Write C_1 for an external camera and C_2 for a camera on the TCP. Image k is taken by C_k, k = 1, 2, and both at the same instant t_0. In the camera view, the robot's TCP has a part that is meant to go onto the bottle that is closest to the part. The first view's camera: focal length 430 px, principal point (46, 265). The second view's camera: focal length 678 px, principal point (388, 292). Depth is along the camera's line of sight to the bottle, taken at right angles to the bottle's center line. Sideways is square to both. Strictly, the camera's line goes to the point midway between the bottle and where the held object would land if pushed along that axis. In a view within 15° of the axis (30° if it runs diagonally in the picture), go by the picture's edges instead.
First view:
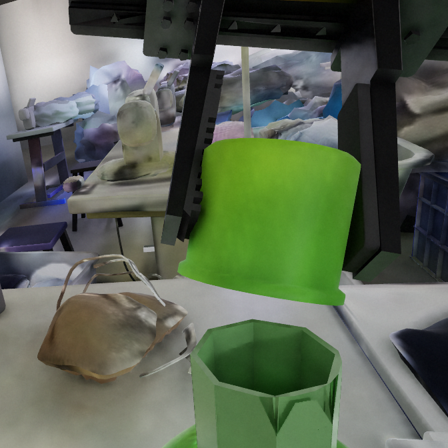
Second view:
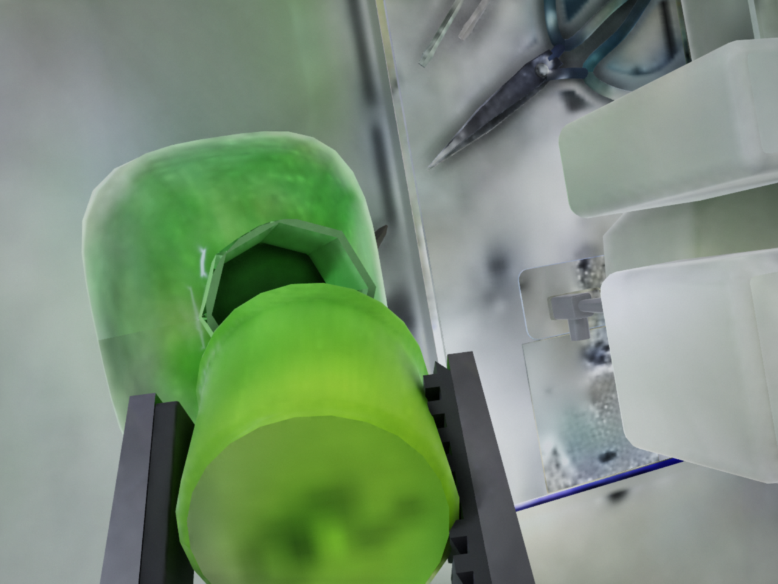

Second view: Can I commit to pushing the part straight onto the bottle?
No. Tilt the part's back end 13° to the right and 21° toward the top of the picture, pivoting on its leading end. Move the part 2 mm to the left and 15 mm toward the top of the picture. Then slide it straight on.
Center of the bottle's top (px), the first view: (262, 354)
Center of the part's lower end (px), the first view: (253, 288)
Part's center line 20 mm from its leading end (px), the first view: (274, 207)
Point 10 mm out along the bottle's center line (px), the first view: (261, 315)
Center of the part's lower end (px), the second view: (315, 388)
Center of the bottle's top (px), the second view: (293, 300)
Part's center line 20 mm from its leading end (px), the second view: (308, 455)
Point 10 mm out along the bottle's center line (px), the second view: (303, 298)
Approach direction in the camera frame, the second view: [-0.30, 0.04, 0.95]
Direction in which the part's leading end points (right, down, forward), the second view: [-0.06, -0.32, 0.95]
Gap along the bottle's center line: 9 mm
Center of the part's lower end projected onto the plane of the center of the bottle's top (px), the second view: (304, 383)
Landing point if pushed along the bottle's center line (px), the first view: (254, 320)
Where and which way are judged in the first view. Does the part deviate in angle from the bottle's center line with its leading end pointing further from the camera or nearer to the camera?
Nearer
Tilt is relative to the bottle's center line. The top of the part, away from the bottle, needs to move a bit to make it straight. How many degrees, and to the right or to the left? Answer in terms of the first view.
14° to the left
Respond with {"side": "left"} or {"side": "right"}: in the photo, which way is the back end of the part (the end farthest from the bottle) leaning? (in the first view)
{"side": "right"}
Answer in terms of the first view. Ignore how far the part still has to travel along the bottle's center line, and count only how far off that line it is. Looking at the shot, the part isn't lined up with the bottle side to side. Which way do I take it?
Right
